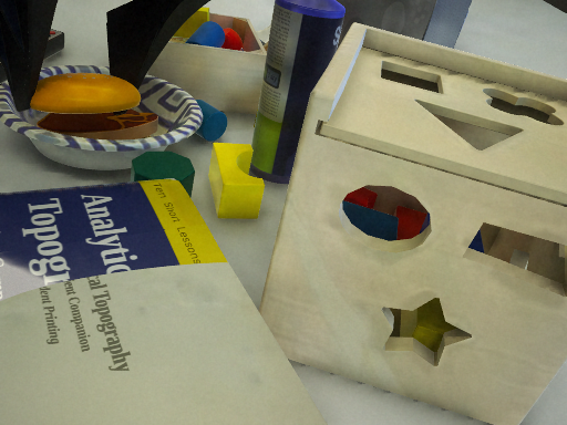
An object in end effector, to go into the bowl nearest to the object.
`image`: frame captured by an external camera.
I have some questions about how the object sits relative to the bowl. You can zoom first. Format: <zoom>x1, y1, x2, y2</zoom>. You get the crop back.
<zoom>0, 0, 330, 330</zoom>
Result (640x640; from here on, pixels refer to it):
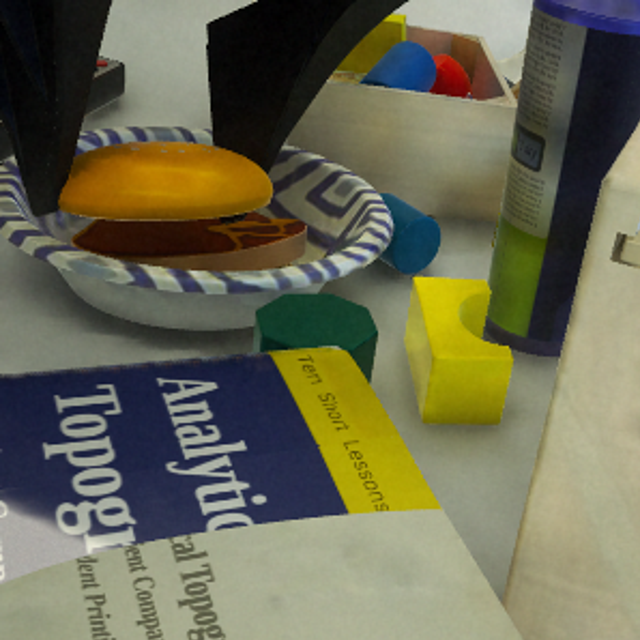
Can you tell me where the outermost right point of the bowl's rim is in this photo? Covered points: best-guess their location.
(369, 205)
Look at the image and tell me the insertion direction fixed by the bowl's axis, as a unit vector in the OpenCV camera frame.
[-0.19, 0.82, 0.53]
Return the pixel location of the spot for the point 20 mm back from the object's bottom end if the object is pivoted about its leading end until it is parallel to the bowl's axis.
(163, 151)
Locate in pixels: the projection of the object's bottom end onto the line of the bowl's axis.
(200, 163)
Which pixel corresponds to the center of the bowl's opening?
(200, 193)
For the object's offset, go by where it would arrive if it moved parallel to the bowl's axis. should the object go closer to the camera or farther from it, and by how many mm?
farther from the camera, 41 mm
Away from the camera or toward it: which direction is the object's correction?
Away from the camera.
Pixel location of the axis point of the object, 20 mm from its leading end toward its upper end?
(159, 147)
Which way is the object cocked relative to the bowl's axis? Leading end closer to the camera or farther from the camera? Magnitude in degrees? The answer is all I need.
closer, 15°
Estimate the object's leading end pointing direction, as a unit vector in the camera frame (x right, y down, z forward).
[-0.04, 0.94, 0.35]
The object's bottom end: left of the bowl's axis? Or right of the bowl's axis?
left
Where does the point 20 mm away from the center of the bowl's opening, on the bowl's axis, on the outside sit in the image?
(200, 144)
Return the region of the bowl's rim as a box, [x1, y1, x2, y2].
[12, 131, 370, 270]
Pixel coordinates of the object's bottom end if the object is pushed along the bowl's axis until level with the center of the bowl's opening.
(164, 237)
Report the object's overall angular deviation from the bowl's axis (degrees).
15°
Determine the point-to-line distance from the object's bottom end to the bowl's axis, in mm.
43 mm
